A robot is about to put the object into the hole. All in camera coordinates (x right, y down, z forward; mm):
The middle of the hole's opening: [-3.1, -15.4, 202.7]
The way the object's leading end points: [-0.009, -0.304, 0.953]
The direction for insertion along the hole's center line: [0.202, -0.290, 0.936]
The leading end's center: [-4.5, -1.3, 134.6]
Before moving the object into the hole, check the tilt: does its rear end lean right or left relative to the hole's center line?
Right

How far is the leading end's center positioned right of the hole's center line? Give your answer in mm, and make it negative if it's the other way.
12.6

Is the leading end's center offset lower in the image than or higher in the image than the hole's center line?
Higher

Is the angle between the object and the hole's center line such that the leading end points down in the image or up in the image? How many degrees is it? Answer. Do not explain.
0°
